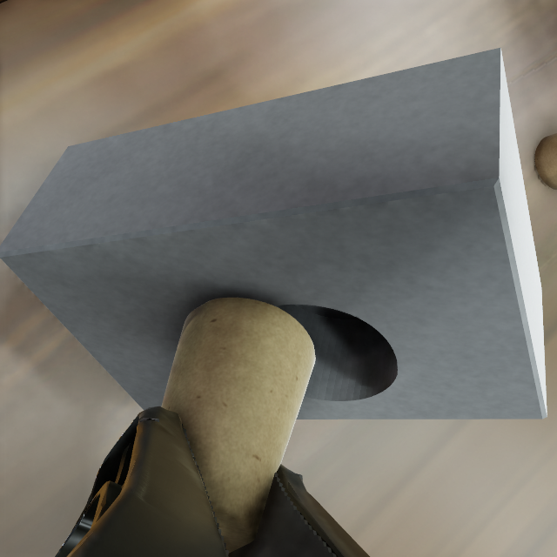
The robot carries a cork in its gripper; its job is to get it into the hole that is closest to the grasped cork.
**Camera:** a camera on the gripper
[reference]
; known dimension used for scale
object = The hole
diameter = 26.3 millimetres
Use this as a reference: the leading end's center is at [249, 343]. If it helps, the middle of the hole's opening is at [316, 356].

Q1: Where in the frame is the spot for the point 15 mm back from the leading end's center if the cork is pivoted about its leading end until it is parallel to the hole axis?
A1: [223, 427]
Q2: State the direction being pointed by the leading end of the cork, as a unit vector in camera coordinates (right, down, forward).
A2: [0.20, -0.69, 0.69]
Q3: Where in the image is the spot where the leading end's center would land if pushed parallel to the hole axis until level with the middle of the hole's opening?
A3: [252, 334]
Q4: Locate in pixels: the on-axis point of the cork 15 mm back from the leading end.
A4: [225, 423]
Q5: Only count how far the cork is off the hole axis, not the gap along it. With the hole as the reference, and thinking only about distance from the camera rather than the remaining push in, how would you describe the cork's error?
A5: Closer to the camera than the target
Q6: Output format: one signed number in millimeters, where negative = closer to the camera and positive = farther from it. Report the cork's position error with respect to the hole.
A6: -1.3
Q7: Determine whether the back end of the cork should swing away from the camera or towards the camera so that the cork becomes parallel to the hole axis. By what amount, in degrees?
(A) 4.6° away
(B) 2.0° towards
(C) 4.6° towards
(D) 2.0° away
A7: A
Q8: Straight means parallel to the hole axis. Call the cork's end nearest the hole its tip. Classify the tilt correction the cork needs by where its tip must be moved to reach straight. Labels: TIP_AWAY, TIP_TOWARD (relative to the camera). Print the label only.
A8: TIP_TOWARD
